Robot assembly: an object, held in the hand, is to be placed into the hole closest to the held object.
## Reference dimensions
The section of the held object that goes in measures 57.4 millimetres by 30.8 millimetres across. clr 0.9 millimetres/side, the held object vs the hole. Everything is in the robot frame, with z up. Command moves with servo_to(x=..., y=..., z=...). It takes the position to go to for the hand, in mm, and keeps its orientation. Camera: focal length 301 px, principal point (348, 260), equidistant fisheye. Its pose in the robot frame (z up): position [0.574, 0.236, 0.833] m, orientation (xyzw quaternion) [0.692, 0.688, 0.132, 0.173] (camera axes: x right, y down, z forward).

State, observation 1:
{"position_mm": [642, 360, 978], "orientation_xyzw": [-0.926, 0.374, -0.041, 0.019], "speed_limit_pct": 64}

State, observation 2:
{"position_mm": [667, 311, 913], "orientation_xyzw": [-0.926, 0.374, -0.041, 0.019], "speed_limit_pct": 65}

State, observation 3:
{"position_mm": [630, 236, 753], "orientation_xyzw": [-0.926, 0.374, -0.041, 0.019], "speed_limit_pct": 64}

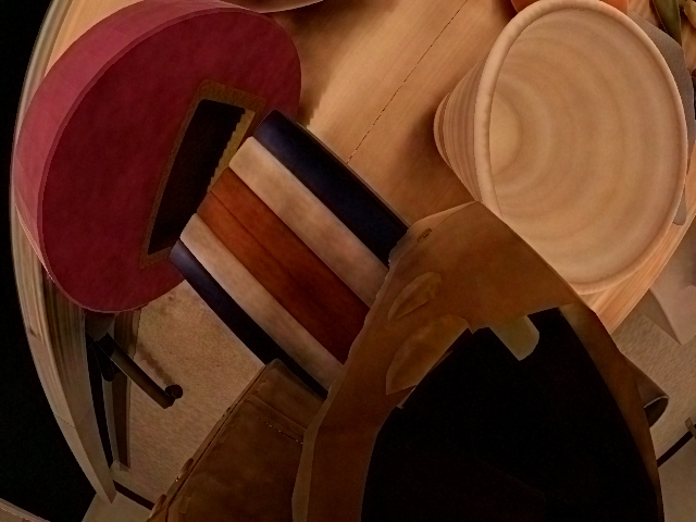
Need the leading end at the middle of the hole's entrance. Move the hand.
servo_to(x=627, y=218, z=747)
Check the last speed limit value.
64%
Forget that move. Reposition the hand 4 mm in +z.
servo_to(x=630, y=236, z=757)
